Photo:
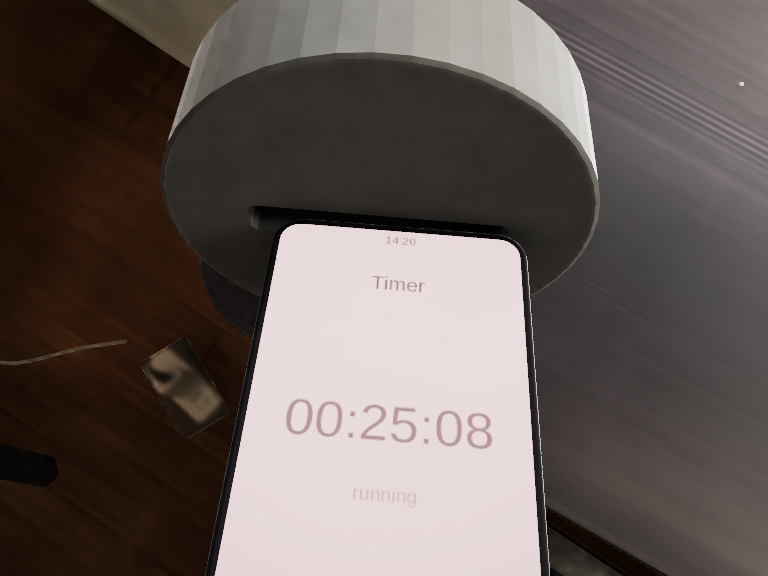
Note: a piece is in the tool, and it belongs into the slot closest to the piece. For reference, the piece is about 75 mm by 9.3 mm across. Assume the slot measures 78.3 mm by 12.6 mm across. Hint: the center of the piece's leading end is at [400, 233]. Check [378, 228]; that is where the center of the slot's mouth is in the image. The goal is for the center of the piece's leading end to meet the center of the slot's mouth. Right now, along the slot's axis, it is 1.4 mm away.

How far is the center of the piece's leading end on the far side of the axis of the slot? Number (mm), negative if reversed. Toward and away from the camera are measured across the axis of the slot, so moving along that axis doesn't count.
0.1
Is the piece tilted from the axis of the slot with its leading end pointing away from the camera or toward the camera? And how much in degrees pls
Away, 3°
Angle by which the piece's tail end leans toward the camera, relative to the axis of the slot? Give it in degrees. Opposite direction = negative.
3
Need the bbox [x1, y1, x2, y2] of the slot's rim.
[247, 204, 510, 250]
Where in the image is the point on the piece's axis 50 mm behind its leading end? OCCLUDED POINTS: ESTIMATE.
[391, 383]
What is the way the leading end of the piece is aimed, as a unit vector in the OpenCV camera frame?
[0.06, -0.83, 0.55]
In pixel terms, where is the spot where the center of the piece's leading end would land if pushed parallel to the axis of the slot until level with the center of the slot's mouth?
[400, 230]
